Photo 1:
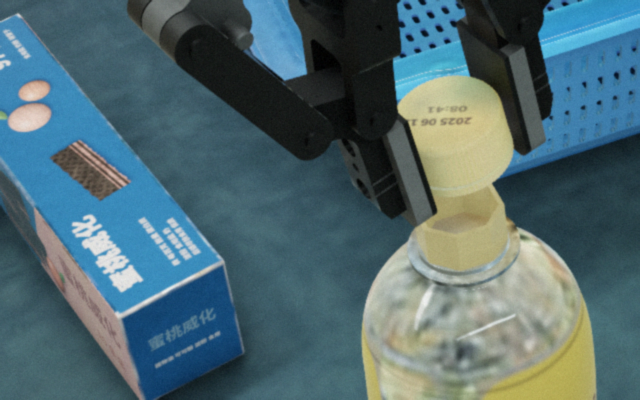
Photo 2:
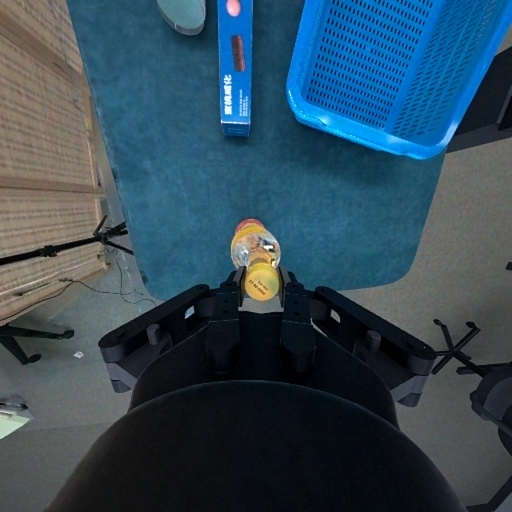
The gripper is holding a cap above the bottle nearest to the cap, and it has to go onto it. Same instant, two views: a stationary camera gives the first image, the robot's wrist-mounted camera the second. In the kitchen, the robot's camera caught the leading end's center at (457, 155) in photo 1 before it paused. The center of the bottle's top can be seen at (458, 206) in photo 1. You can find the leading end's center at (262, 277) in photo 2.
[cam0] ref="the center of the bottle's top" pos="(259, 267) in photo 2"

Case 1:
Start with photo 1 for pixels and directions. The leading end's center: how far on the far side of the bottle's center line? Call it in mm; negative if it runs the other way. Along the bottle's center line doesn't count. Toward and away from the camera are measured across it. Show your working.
Photo 1: leading end at (457, 155), bottle at (458, 206)
Photo 2: leading end at (262, 277), bottle at (259, 267)
Let g be the gap along the axis, d the offset away from photo 1's camera, and s the offset to the right in photo 1
s ≈ 1.8 mm
In photo 1 it looks 13.5 mm out along the axis: 0.74 g + 0.68 d = 13.5
In photo 2 it looks 10.3 mm out along the axis: 0.38 g - 0.67 d + 0.63 s = 10.3
Solving: g = 20.3 mm, d = -2.2 mm
Final answer: -2.2

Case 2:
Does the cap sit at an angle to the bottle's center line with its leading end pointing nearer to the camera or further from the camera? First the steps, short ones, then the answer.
Leading end at (457, 155)
10 mm back along its center line: (450, 130)
If it were straight, that would be at (453, 127)
The difference has a component of 1.4 px nearer to the camera
At about 2.42 px/mm, that's 1.4 / 2.42 = 0.6 mm
Its tail end leans asin(0.6 / 10) = 3° that way, so its leading end points further from the camera
Final answer: Further

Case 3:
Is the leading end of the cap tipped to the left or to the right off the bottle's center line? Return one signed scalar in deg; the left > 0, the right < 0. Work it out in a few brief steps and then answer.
Leading end at (457, 155)
10 mm back along its center line: (450, 130)
If it were straight, that would be at (453, 127)
The difference has a component of 3.9 px to the left
At about 3.75 px/mm, that's 3.9 / 3.75 = 1.0 mm
Its tail end leans asin(1.0 / 10) = 6° that way, so its leading end points to the right
Final answer: -6

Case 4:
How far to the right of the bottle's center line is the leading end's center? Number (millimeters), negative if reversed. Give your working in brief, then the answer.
Leading end at (457, 155), bottle at (458, 206)
Gap along the axis ≈ 20.3 mm
Pushed straight on, it lands at (465, 210)
Its miss has a component of 6.5 px to the right
Scale that way ≈ 3.61 px/mm
Offset = 6.5 / 3.61 = 1.8 mm
Final answer: +1.8
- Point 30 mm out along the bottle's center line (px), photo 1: (446, 124)
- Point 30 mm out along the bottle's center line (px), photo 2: (262, 279)
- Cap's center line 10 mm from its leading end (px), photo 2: (261, 282)
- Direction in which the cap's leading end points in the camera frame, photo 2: [0.05, -0.30, 0.95]
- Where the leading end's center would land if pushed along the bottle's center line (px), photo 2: (259, 269)
